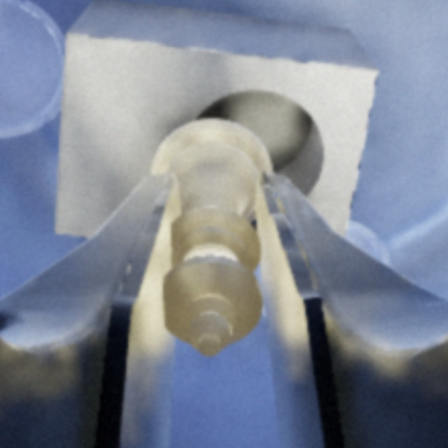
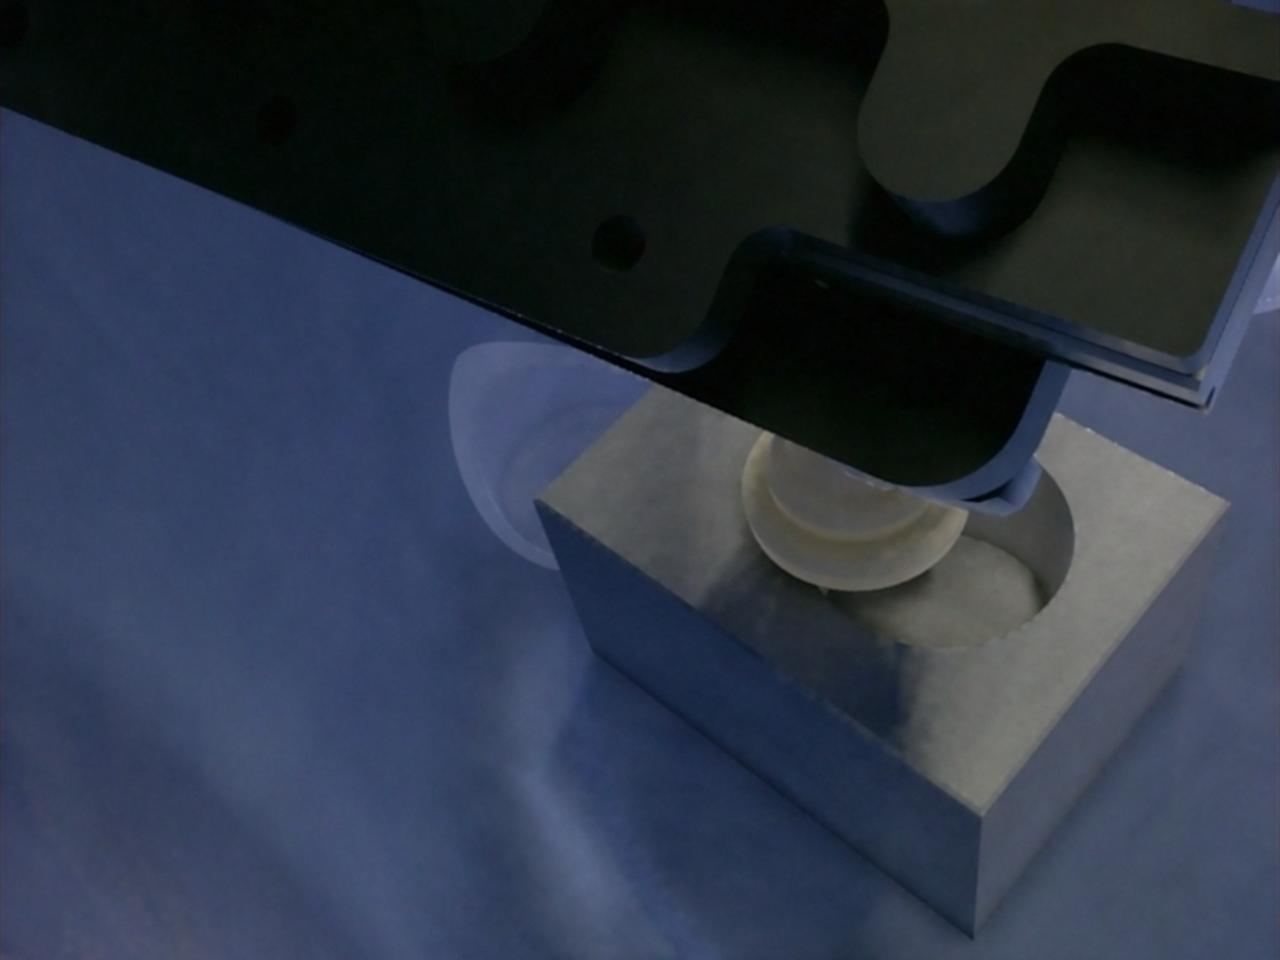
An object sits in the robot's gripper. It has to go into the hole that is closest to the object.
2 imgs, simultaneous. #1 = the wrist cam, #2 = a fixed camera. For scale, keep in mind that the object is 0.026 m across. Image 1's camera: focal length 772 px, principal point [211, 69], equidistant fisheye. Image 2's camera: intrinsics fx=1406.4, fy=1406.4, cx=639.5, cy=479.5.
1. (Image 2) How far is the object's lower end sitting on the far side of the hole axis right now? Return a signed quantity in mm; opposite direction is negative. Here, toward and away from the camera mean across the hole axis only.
+2.7
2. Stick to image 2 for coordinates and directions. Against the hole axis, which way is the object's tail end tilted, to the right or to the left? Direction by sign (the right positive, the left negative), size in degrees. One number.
0
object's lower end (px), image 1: [212, 173]
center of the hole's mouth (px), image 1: [253, 157]
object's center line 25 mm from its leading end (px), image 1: [211, 229]
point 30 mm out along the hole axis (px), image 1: [260, 220]
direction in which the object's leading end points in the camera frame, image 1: [0.01, -0.29, 0.96]
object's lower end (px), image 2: [856, 496]
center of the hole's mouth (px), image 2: [936, 531]
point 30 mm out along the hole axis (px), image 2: [937, 362]
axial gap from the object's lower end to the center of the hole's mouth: 3.6 mm
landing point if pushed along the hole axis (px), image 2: [858, 514]
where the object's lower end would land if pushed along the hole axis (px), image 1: [212, 167]
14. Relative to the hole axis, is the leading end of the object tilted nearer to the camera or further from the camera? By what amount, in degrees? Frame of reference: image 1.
1 degree nearer
